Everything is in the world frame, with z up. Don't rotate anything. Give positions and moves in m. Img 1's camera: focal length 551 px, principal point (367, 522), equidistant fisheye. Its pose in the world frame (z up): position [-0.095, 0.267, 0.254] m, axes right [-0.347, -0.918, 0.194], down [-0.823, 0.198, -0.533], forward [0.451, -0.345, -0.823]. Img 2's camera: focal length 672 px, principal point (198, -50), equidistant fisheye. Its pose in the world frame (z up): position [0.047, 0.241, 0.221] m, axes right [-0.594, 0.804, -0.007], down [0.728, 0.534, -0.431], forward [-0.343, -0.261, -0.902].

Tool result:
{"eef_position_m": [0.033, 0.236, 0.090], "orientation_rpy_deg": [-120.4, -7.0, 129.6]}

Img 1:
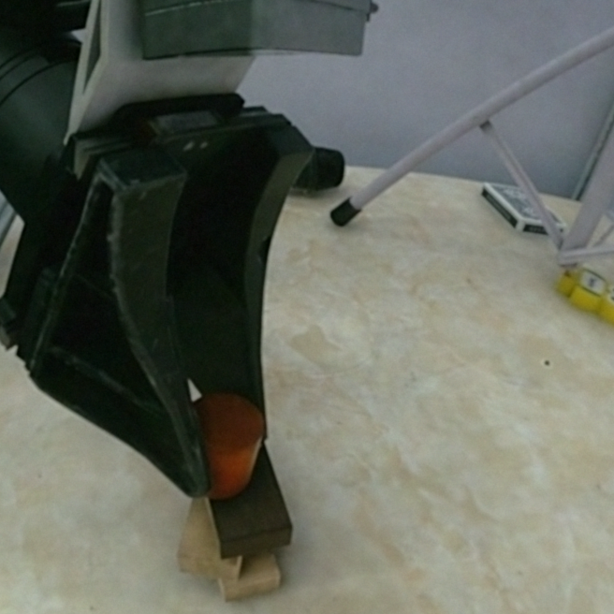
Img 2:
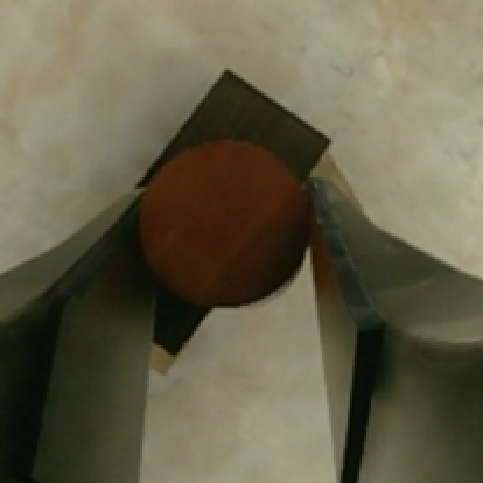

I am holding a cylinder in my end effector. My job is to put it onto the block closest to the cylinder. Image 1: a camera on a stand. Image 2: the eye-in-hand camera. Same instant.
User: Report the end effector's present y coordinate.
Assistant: 0.236 m
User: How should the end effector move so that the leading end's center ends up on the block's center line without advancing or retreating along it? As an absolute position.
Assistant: [0.032, 0.226, 0.090]
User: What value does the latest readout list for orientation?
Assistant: [-120.4, -7.0, 129.6]
